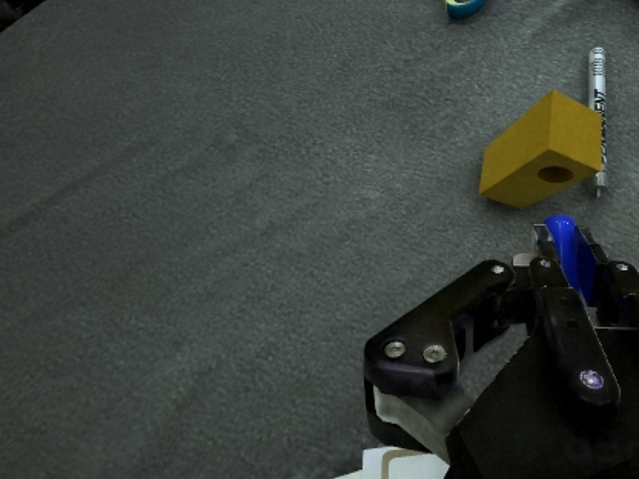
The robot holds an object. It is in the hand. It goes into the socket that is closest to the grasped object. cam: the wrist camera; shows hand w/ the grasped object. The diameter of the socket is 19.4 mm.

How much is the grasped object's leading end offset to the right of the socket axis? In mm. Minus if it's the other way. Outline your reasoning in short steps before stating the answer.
Leading end at (558, 222), socket at (555, 175)
Gap along the axis ≈ 24.7 mm
Pushed straight in, it lands at (560, 181)
Its miss has a component of 5.8 px to the right
Scale that way ≈ 1.84 px/mm
Offset = 5.8 / 1.84 = 3.2 mm
Answer: 3.2
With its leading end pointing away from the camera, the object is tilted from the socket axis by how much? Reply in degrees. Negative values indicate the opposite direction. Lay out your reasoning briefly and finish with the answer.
If it were straight, the object would be seen about 70° from end-on
It's seen about 60° from end-on
Its back end leans 70 - 60 = 10° nearer to the camera, so its leading end points further from the camera
Answer: 10
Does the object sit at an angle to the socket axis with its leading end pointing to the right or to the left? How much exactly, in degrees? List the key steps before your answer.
Leading end at (558, 222)
20 mm back along its center line: (561, 257)
If it were straight, that would be at (556, 259)
The difference has a component of 4.0 px to the right
At about 2.02 px/mm, that's 4.0 / 2.02 = 2.0 mm
Its back end leans asin(2.0 / 20) = 6° that way, so its leading end points to the left
Answer: Left, 6°
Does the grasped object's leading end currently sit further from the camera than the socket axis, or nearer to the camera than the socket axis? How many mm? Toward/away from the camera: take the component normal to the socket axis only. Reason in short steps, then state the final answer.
Leading end at (558, 222), socket at (555, 175)
Gap along the axis ≈ 24.7 mm
Pushed straight in, it lands at (560, 181)
Its miss has a component of 5.9 px further from the camera
Scale that way ≈ 0.83 px/mm
Offset = 5.9 / 0.83 = 7.1 mm
Answer: Further, 7.1 mm
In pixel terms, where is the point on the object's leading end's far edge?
(558, 230)
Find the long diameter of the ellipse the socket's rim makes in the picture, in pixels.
36 px
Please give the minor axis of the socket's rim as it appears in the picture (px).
17 px
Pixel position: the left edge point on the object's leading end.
(542, 222)
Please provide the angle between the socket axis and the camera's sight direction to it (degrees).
62°
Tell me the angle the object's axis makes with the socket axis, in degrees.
12°
